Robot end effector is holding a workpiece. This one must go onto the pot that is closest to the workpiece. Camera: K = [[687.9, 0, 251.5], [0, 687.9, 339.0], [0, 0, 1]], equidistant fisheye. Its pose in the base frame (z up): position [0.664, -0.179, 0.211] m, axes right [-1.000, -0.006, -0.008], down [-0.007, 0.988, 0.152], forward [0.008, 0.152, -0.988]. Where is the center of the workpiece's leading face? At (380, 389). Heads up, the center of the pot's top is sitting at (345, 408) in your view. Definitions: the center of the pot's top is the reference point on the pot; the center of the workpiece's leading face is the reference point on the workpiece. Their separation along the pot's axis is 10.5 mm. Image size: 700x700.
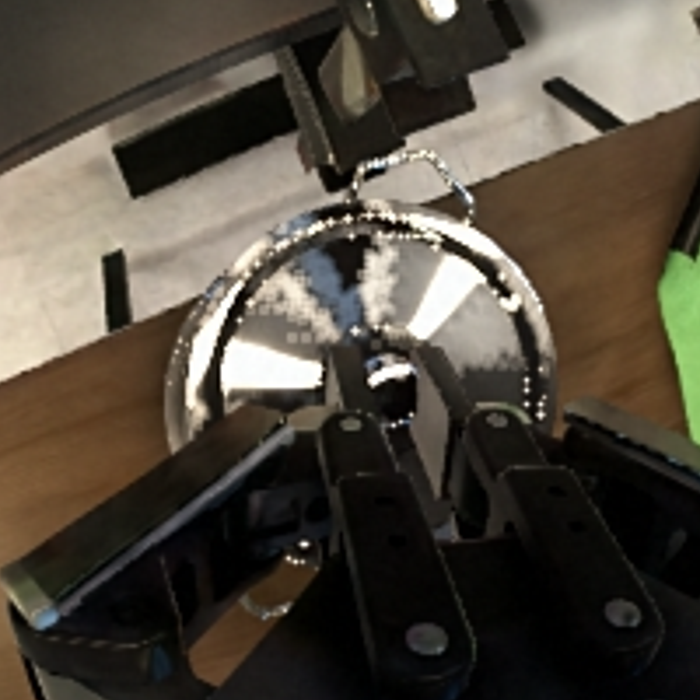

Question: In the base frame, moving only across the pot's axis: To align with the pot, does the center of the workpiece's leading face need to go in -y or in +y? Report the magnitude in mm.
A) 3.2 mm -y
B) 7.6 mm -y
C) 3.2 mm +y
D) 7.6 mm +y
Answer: D

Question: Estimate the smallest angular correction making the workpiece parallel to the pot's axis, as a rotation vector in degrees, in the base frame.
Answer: [-11, 0, 0]

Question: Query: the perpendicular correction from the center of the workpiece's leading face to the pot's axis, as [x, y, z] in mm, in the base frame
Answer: [7.4, 7.6, 0.0]

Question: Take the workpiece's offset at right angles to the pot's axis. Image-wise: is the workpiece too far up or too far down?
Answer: Too far up

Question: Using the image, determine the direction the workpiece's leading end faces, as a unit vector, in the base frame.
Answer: [0.00, 0.19, -0.98]

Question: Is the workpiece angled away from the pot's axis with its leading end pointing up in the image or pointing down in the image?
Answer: down

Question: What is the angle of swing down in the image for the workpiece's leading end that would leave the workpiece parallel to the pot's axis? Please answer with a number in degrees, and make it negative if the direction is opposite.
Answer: -11

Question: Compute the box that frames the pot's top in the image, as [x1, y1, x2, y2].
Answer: [165, 225, 516, 568]

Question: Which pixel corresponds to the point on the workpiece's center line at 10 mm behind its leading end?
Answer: (387, 390)

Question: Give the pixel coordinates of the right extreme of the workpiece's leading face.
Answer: (555, 387)

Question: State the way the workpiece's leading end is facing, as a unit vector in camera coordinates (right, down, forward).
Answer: [0.01, 0.03, 1.00]

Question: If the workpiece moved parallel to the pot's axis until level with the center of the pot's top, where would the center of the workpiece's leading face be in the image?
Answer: (373, 380)

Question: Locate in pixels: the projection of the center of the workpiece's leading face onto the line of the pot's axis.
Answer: (350, 418)

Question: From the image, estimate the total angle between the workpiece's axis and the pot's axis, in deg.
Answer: 11 deg
